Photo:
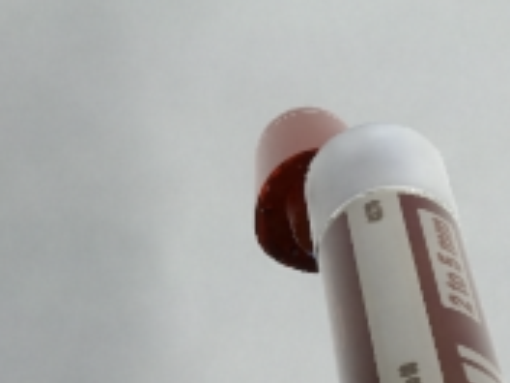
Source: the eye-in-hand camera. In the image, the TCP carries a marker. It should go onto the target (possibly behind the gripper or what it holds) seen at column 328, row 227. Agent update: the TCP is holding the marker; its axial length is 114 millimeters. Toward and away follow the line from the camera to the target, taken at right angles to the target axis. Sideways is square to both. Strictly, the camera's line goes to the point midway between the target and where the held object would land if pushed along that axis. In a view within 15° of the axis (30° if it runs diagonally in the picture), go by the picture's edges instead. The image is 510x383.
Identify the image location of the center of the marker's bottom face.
(375, 184)
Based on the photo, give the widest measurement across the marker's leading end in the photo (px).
142
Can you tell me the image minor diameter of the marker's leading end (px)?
122
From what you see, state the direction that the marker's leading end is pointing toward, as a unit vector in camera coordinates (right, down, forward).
[-0.02, -0.55, 0.83]
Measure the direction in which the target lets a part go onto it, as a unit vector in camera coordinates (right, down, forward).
[-0.04, -0.42, 0.90]
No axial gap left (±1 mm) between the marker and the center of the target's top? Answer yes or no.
no
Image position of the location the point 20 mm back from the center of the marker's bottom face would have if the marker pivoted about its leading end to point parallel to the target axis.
(399, 245)
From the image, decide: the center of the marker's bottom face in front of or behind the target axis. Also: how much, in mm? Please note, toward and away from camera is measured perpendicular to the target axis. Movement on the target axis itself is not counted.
7.1 mm in front
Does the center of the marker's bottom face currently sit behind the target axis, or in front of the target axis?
in front
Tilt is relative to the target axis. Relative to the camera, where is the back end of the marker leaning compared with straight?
Away from the camera
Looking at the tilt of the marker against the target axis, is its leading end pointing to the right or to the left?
right
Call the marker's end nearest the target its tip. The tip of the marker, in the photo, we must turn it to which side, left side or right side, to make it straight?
left
